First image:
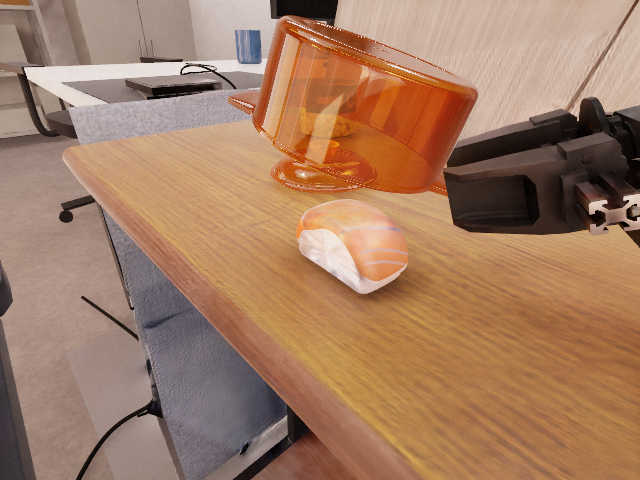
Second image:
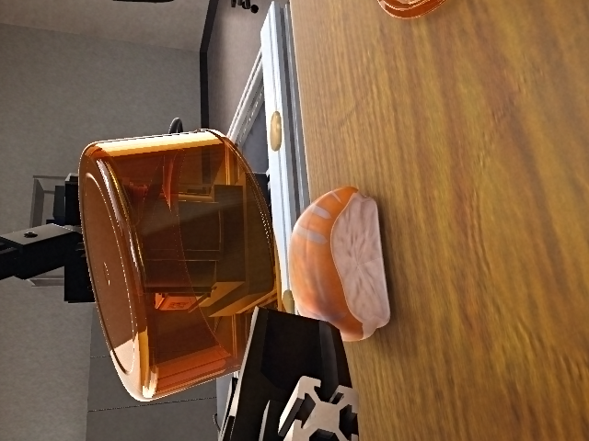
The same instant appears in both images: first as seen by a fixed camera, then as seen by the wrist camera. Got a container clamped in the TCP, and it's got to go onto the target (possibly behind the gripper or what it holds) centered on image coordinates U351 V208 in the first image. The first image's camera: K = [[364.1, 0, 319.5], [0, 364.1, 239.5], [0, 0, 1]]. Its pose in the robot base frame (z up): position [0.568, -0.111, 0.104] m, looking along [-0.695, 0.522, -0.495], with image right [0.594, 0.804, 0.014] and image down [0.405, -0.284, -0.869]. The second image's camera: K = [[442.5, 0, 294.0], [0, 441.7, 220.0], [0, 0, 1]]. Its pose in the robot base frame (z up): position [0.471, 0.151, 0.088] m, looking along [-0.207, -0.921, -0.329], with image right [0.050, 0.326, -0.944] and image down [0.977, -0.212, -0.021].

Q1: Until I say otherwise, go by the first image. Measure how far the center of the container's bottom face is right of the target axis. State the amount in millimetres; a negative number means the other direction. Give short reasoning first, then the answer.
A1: Leading end at [347, 143], target at [351, 208]
Gap along the axis ≈ 29.0 mm
Pushed straight on, it lands at [344, 203]
Its miss has a component of 7.0 px left
Scale that way ≈ 2.12 px/mm
Offset = 7.0 / 2.12 = 3.3 mm
=> -3.3
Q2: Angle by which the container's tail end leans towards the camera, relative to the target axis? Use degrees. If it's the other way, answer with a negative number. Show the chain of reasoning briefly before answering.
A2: If it were straight, the container would be seen about 75° from end-on
It's seen about 73° from end-on
Its tail end leans 75 - 73 = 2° towards the camera, so its leading end points away from the camera
=> +2
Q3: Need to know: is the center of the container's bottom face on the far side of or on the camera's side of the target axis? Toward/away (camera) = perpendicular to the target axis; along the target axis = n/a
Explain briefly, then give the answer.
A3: The first image: leading end at [347, 143], target at [351, 208]
The second image: leading end at [219, 249], target at [295, 265]
Let g be the gap along the axis, d the offset away from the first image's camera, and s the offset to the right in the first image
s ≈ -3.3 mm
In the first image it looks 28.5 mm out along the axis: 0.91 g + 0.42 d = 28.5
In the second image it looks -6.1 mm across the axis (down is positive): -0.82 d + 0.58 s = -6.1
Solving: g = 29.0 mm, d = 5.1 mm
=> far side
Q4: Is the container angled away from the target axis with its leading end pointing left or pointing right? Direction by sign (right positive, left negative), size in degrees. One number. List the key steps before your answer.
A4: Leading end at [347, 143]
30 mm back along its center line: [373, 72]
If it were straight, that would be at [351, 68]
The difference has a component of 21.9 px right
At about 2.52 px/mm, that's 21.9 / 2.52 = 8.7 mm
Its tail end leans asin(8.7 / 30) = 17° that way, so its leading end points left
=> -17
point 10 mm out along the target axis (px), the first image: [352, 188]
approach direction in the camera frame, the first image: [-0.01, 0.87, 0.50]
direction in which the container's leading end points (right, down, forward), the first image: [-0.30, 0.79, 0.54]
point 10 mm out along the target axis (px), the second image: [269, 265]
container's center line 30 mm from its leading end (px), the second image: [133, 268]
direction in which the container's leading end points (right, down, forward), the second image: [0.83, -0.17, 0.53]
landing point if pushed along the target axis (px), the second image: [295, 249]
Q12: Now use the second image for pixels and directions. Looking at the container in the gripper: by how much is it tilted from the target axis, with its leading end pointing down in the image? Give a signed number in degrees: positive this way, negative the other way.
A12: -12
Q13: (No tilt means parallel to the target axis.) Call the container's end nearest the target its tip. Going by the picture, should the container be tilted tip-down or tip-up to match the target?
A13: tip-down
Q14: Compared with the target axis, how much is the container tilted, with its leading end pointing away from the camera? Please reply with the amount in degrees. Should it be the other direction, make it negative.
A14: +13
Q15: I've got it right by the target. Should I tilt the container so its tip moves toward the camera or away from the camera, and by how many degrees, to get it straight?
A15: Tip toward the camera, 13°
